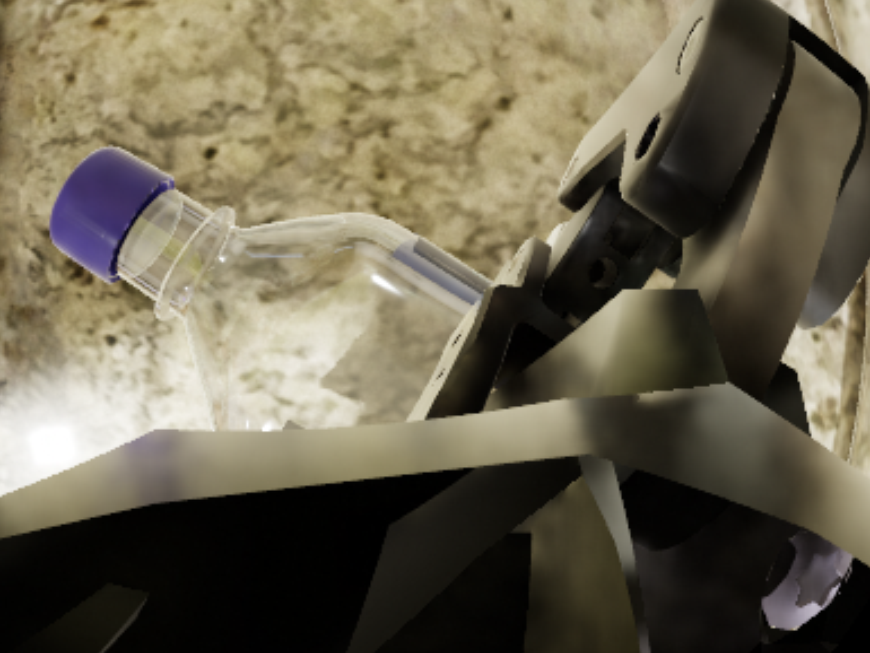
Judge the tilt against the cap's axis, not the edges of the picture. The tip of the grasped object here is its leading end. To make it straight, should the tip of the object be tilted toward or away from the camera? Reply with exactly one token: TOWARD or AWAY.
TOWARD

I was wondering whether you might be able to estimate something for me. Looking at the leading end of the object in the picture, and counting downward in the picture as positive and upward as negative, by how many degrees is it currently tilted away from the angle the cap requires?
-2°

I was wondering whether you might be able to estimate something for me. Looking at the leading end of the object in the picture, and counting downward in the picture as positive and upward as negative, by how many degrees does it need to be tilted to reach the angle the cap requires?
+2°

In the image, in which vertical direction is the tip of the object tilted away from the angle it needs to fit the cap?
Up
